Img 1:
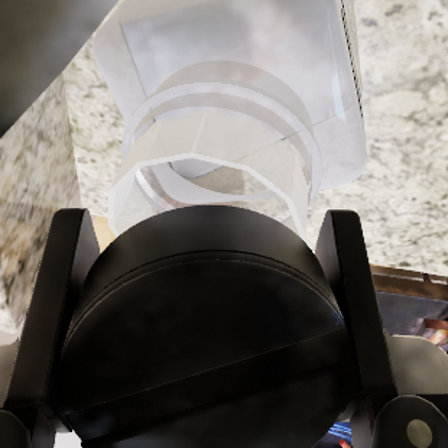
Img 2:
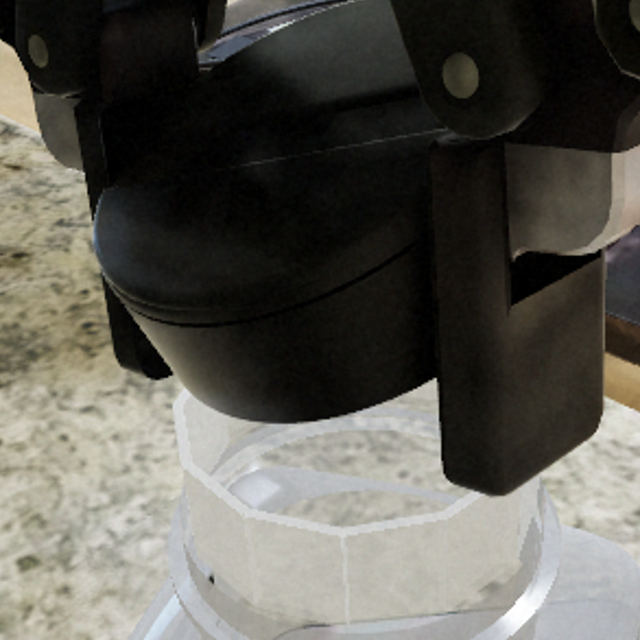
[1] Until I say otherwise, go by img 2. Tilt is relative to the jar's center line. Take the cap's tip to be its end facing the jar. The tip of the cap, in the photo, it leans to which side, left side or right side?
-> right

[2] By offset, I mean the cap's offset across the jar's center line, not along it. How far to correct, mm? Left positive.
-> 2 mm

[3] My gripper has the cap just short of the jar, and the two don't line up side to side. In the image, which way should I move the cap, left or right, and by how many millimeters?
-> Left, 2 mm

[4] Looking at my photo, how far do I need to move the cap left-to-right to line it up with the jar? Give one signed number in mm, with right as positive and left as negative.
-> -2 mm

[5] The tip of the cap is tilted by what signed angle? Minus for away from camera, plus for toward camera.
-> -5.4°

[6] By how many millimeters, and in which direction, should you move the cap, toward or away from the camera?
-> 8 mm toward the camera

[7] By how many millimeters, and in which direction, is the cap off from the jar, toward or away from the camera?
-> 8 mm away from the camera

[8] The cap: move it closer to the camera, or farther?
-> Closer
